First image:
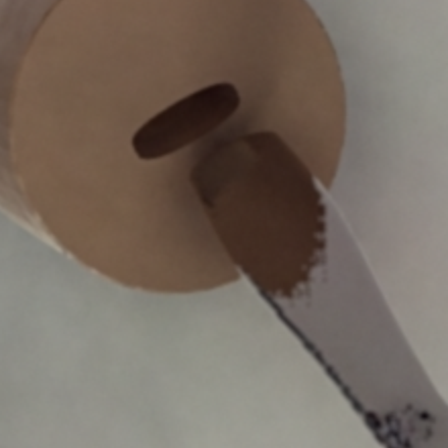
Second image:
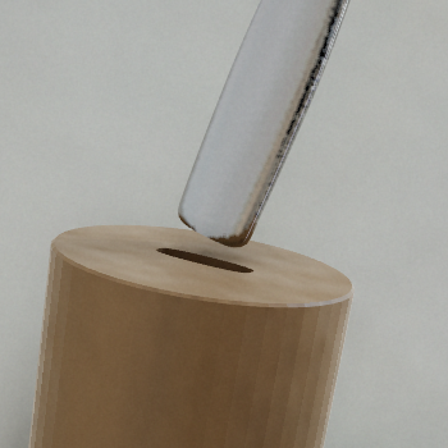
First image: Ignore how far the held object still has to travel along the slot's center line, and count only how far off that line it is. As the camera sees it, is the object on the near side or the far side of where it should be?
the far side

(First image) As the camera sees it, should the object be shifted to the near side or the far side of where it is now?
the near side

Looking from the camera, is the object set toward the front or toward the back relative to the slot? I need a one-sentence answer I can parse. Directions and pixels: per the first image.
It is set toward the back.

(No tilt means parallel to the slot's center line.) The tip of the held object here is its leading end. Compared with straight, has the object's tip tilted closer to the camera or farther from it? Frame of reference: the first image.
Farther from the camera.

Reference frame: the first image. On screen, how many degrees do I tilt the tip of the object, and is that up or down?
12°, down

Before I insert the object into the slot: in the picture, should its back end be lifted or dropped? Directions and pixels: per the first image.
Lifted

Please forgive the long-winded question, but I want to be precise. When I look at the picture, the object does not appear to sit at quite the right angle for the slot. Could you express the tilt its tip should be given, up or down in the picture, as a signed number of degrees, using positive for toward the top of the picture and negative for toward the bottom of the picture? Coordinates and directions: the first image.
-12°

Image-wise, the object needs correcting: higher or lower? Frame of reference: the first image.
Higher

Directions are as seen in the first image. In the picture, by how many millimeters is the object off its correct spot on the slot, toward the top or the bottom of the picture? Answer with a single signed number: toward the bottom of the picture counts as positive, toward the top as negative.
+3.4 mm

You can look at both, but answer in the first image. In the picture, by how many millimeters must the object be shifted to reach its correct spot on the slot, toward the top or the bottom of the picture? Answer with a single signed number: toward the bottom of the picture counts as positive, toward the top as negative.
-3.4 mm
